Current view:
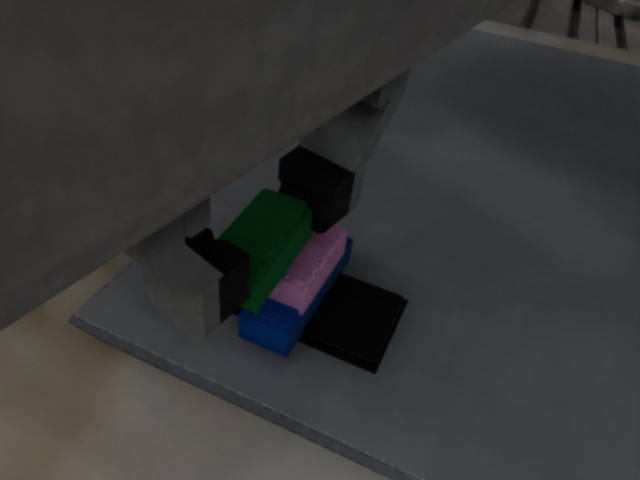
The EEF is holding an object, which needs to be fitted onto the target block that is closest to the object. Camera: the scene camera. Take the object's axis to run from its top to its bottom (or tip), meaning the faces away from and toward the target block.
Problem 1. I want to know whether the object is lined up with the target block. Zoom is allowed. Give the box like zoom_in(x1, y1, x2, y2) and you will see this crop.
zoom_in(40, 130, 390, 480)
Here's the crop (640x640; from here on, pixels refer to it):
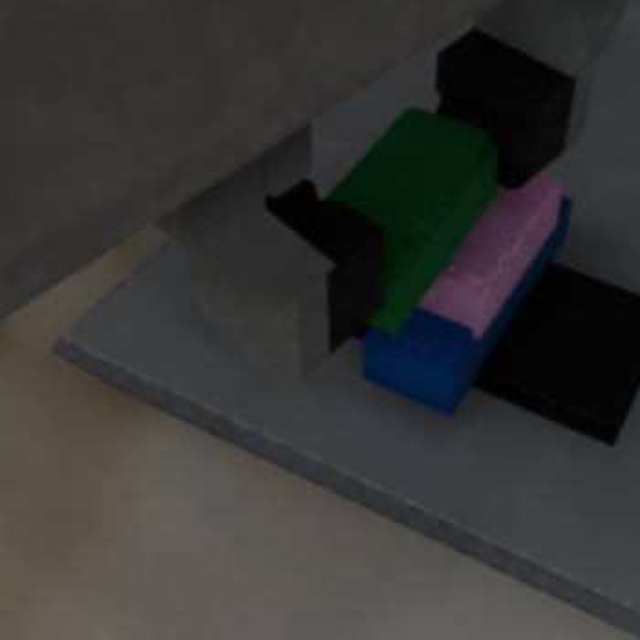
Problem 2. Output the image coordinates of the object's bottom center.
[402, 237]
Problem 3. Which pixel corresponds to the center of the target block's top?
[483, 208]
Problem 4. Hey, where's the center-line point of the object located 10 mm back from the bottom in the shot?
[401, 185]
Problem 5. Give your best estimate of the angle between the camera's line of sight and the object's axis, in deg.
45 degrees
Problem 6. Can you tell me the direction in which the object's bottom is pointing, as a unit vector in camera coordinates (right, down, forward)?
[-0.07, 0.74, 0.67]
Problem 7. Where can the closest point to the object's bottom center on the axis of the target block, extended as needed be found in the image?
[486, 176]
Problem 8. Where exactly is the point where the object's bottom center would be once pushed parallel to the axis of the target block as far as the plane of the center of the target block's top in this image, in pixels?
[401, 271]
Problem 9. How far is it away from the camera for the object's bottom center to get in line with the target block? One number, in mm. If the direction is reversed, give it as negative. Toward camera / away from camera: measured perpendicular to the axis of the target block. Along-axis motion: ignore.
15.6
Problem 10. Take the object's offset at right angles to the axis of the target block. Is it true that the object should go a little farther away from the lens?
Yes
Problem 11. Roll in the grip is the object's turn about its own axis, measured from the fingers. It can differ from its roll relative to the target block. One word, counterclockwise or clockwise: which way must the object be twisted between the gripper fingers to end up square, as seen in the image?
clockwise
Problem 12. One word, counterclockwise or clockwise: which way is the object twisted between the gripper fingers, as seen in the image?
counterclockwise
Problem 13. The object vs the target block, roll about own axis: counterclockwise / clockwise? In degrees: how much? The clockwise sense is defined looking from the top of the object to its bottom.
counterclockwise, 1 degree
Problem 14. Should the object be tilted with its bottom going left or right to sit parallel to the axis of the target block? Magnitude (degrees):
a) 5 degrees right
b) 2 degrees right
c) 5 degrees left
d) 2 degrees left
d
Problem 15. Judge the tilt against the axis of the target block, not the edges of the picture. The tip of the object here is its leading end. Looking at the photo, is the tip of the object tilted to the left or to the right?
To the right.
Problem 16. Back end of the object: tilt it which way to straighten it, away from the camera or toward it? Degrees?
Away from the camera, 3°
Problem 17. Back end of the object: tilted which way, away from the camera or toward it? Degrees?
Toward the camera, 3°
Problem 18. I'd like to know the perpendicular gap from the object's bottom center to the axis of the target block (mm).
19.6 mm
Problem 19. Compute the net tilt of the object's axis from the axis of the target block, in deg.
4 degrees
